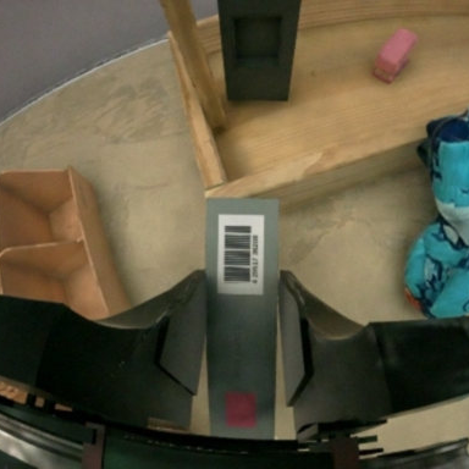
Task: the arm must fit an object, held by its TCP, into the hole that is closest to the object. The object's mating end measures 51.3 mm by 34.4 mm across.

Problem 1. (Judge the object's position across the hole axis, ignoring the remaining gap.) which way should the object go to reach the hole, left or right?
right
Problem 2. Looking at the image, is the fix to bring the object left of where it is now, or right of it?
The fix is to bring it right.
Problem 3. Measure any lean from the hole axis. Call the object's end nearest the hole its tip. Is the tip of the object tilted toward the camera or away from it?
toward
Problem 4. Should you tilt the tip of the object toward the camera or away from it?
away
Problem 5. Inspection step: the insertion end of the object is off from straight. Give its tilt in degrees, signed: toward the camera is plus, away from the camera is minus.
13.6°
